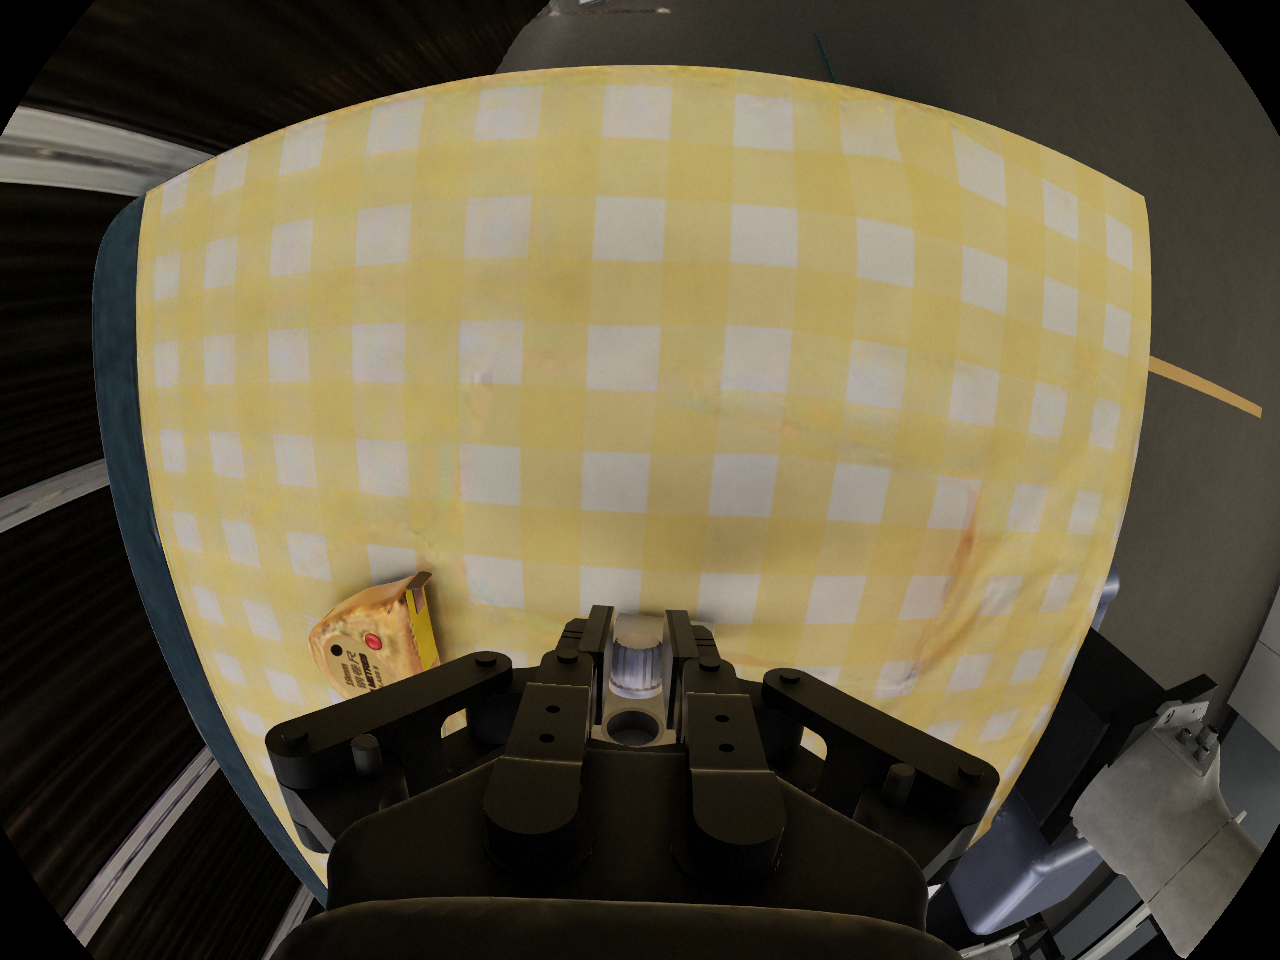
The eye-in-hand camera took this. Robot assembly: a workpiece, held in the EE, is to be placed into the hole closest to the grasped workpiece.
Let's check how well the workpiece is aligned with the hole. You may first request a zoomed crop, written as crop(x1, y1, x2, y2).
crop(550, 570, 720, 740)
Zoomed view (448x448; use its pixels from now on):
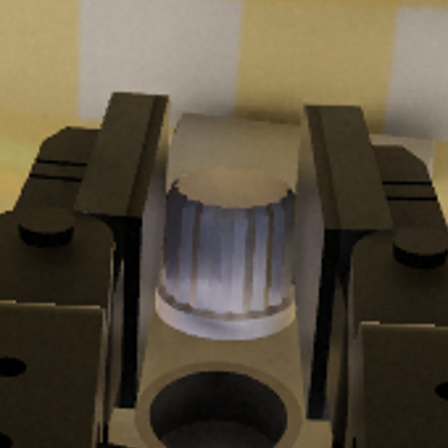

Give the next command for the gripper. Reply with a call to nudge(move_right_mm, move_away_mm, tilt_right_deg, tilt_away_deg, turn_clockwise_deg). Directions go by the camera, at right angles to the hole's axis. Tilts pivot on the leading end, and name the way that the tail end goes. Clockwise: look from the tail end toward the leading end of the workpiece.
nudge(-0.3, 0.4, -1, -13, 0)

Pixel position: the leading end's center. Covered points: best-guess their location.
[225, 308]

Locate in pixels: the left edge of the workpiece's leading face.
[155, 304]

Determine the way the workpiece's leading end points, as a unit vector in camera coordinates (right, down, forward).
[-0.05, 1.00, 0.05]

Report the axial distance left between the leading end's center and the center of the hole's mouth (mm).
19.4 mm

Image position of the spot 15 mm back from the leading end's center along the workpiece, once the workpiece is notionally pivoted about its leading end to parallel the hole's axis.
[229, 210]
